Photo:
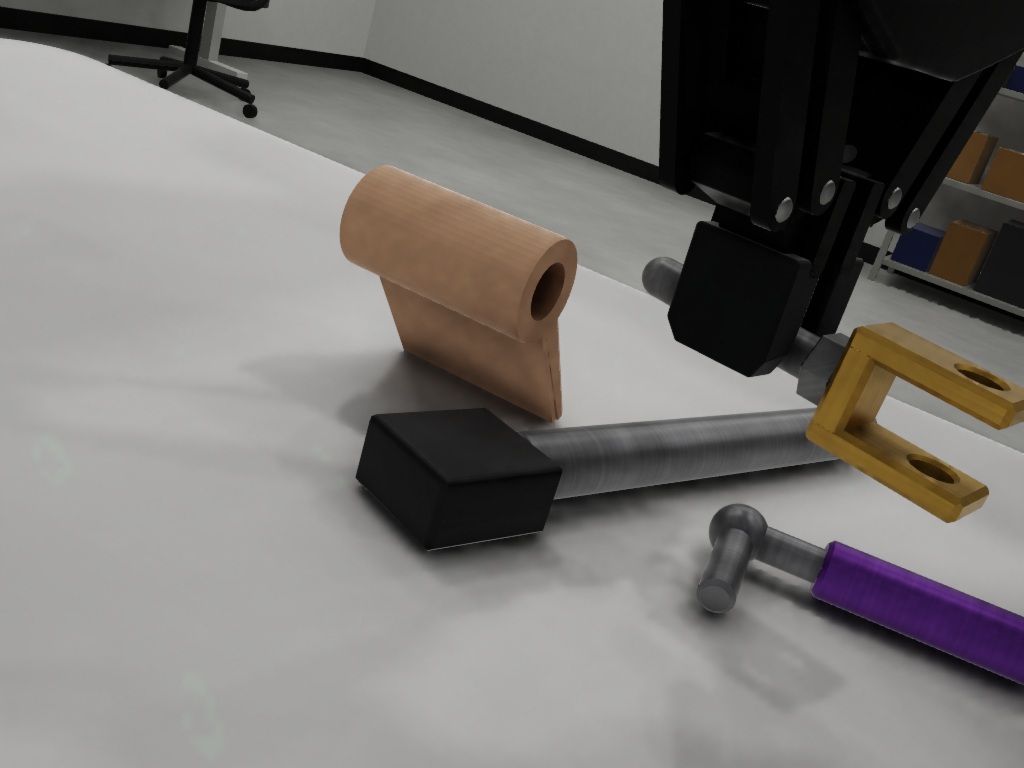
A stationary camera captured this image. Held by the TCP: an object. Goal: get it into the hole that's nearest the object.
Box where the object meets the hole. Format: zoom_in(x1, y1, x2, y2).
zoom_in(500, 140, 750, 390)
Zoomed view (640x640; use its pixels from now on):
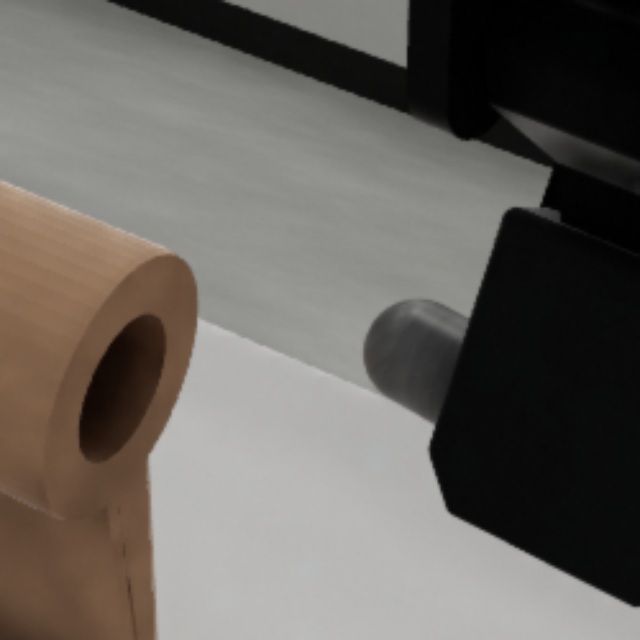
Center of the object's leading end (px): [376, 330]
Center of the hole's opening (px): [122, 389]
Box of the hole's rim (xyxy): [78, 313, 165, 463]
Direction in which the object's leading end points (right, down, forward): [-0.68, -0.48, 0.56]
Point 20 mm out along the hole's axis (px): [380, 502]
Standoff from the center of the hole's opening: 15 mm
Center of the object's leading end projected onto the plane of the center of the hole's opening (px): [184, 251]
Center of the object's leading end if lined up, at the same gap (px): [312, 472]
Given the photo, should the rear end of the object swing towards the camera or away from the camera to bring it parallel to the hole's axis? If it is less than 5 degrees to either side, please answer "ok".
Away
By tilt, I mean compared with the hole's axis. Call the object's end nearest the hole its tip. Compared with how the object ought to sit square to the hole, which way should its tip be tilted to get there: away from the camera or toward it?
Toward it
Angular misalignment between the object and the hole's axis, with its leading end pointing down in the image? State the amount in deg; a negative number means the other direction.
-6.0
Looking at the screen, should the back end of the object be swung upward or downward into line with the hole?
upward
